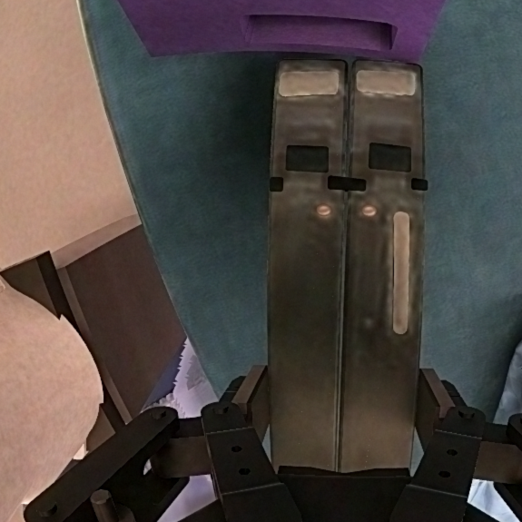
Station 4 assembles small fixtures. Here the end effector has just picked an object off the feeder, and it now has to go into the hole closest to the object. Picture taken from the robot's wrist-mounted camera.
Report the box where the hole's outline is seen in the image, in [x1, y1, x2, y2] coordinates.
[238, 15, 399, 52]

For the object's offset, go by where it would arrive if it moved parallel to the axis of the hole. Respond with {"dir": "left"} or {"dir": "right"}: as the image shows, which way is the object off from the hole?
{"dir": "right"}

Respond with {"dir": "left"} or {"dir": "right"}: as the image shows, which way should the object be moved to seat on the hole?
{"dir": "left"}

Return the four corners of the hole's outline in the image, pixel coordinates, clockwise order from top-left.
(238, 15), (399, 24), (390, 52), (244, 43)

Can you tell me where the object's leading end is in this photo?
(349, 65)

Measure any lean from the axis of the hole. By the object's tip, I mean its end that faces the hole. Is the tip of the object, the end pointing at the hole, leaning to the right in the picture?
No

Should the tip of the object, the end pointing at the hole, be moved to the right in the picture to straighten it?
Yes

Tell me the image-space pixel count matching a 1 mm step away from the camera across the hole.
1.6

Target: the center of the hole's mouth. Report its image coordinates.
(317, 31)

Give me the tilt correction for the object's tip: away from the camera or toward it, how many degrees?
Away from the camera, 8°

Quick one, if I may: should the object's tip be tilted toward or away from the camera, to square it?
Away

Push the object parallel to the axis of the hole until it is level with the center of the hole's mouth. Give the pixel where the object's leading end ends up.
(350, 56)

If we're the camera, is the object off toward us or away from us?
away from us

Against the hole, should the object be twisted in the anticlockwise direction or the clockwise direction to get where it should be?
clockwise

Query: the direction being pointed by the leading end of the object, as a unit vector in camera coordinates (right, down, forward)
[0.03, -0.99, -0.15]

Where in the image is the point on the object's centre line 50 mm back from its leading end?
(346, 179)

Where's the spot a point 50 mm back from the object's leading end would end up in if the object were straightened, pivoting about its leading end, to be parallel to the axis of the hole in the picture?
(341, 173)
